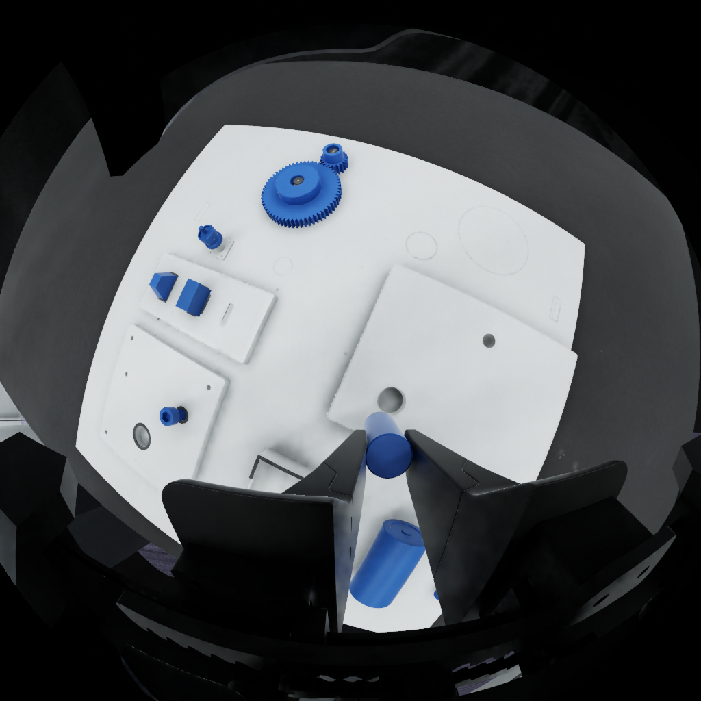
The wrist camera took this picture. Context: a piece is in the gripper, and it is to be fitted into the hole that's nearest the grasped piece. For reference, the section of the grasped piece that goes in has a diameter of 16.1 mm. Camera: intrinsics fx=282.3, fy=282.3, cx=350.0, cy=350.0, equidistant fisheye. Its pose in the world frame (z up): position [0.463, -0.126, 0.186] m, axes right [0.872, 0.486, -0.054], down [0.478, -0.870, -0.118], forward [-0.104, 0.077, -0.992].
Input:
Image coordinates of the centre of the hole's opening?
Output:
(391, 401)
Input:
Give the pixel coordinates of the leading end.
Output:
(379, 427)
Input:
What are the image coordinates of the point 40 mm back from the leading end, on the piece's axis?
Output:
(387, 448)
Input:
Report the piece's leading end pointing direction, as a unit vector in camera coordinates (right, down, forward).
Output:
[0.03, 0.07, 1.00]
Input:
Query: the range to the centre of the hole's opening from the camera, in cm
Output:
16.7 cm
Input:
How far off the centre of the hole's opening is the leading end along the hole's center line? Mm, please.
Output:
Can't tell exactly from nearly end-on: about 22 to 39 mm. A side view would help.
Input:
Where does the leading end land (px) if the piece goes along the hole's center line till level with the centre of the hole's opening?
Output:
(377, 420)
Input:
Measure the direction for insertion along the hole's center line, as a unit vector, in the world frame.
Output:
[0.00, 0.00, -1.00]
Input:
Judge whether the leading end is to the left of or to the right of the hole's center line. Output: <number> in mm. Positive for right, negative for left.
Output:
-8.4
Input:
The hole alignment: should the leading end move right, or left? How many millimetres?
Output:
Right, 8.4 mm
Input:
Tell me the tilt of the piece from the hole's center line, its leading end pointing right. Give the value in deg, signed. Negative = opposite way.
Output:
-2
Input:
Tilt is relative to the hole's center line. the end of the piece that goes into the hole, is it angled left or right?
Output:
left
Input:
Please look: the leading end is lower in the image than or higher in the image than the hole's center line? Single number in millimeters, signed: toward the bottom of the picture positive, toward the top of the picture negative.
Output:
11.5
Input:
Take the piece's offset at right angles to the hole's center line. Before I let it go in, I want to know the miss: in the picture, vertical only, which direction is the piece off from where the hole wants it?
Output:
Down
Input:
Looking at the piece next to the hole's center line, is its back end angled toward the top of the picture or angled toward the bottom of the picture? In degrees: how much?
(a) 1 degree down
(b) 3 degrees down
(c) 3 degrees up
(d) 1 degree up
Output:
b
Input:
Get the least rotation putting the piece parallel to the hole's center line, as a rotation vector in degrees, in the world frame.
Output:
[-2, -3, 0]
